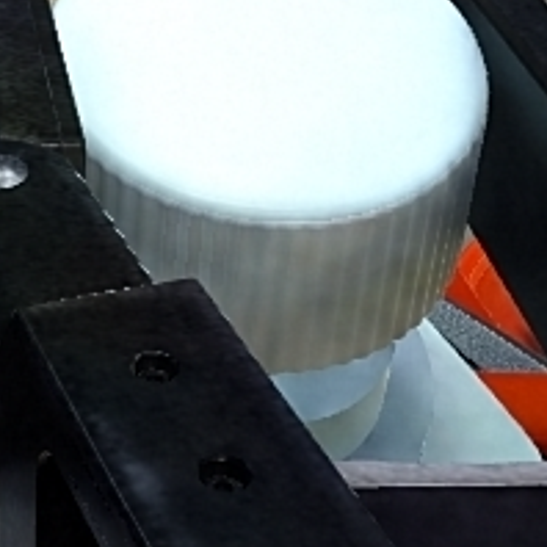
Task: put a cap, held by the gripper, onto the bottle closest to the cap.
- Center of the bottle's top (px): [264, 305]
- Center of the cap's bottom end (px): [245, 200]
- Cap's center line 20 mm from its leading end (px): [260, 51]
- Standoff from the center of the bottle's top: 22.8 mm
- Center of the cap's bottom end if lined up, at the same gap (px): [282, 172]
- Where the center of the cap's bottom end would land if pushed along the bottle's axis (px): [229, 332]
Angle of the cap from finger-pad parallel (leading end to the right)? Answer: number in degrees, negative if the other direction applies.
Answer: 2
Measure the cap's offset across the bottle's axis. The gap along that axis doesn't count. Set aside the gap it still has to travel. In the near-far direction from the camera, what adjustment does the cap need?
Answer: Move it farther from the camera.
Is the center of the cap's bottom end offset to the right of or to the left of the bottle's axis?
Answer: Left
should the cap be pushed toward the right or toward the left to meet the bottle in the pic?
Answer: toward the right
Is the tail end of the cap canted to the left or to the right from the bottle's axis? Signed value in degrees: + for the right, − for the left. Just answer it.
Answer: -1
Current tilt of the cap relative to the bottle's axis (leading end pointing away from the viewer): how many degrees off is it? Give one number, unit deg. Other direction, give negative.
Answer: -4
